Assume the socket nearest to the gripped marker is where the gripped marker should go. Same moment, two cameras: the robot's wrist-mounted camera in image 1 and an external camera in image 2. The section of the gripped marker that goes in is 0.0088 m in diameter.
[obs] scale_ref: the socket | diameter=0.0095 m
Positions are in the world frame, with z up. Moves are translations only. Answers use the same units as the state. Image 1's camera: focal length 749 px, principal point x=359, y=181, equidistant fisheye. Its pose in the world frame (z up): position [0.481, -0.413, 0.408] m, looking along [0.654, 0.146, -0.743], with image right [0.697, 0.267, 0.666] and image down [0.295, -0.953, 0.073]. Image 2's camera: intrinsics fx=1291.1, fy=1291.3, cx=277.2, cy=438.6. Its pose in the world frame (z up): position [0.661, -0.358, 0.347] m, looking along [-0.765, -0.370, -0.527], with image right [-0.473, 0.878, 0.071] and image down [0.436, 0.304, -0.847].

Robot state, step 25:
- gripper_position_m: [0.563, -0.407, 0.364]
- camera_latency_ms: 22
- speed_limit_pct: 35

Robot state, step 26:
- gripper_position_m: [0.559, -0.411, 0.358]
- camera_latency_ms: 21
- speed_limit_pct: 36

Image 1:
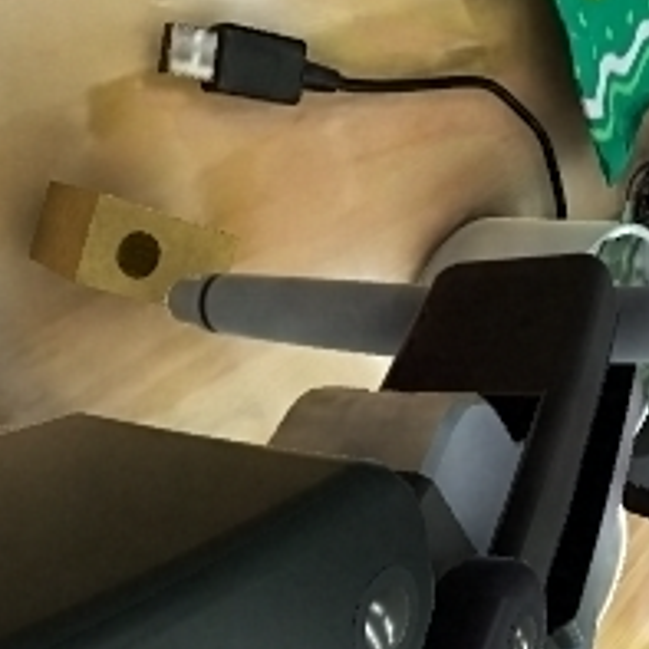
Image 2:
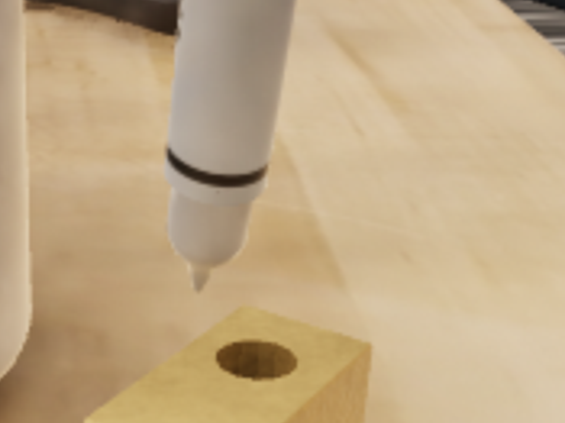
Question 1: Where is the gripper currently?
[0.559, -0.411, 0.358]
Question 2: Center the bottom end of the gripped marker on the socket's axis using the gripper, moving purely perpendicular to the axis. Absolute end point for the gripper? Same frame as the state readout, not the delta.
[0.556, -0.405, 0.358]
